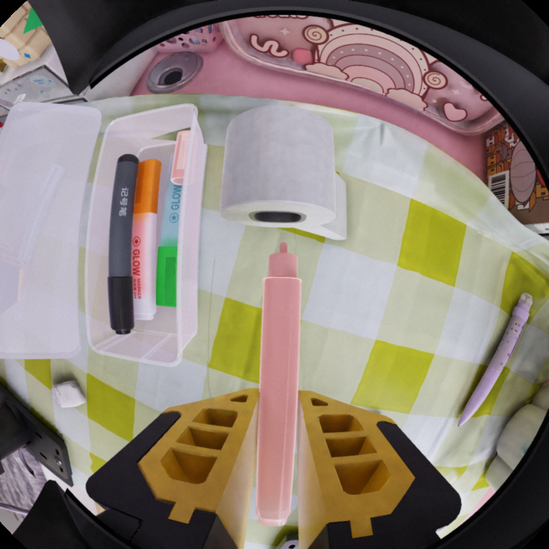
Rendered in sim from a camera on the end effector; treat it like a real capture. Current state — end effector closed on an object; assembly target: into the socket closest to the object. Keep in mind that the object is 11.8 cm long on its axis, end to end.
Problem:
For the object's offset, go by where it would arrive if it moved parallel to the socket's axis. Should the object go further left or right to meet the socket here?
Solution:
left
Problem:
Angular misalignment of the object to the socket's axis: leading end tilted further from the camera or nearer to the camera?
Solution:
Further
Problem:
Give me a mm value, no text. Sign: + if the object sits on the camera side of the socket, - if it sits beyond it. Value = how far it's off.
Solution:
4
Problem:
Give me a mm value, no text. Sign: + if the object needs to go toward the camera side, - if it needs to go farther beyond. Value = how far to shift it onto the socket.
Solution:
-4
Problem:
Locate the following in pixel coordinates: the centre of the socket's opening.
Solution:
[277, 217]
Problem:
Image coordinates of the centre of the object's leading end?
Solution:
[283, 242]
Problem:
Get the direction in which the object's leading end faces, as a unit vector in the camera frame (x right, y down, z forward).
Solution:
[0.04, -0.97, 0.25]
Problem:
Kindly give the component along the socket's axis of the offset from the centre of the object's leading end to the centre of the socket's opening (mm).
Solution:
11 mm
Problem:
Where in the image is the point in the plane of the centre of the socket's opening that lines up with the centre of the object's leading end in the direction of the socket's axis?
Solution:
[284, 215]
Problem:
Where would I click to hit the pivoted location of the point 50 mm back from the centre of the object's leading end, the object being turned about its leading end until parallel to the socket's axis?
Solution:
[279, 364]
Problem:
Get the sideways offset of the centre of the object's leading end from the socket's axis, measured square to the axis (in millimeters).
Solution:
5 mm
